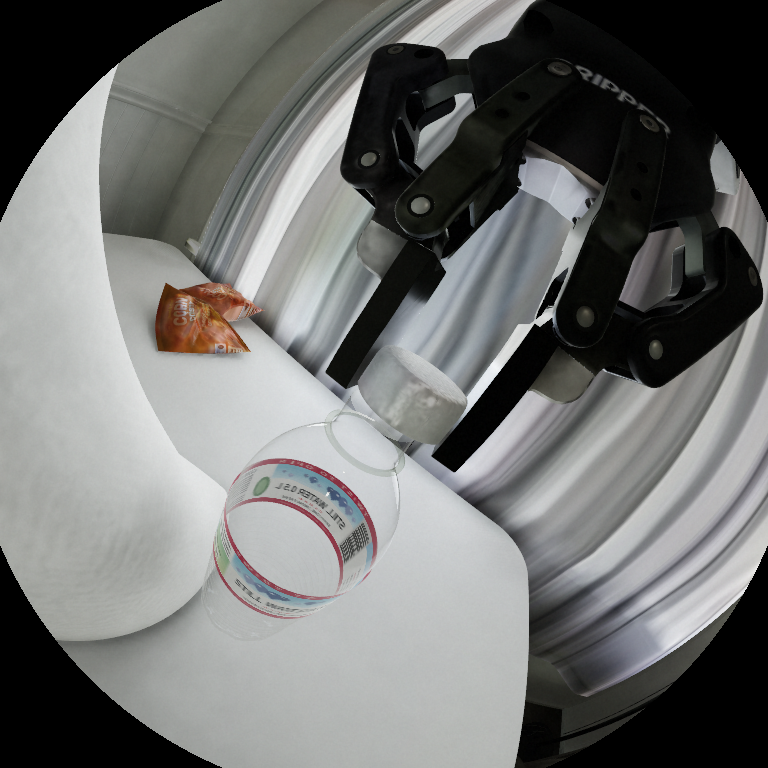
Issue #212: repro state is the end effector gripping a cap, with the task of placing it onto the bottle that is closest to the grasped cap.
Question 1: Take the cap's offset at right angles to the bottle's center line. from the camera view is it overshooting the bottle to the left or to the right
to the right
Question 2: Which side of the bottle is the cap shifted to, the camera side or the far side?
The camera side, 3 mm.
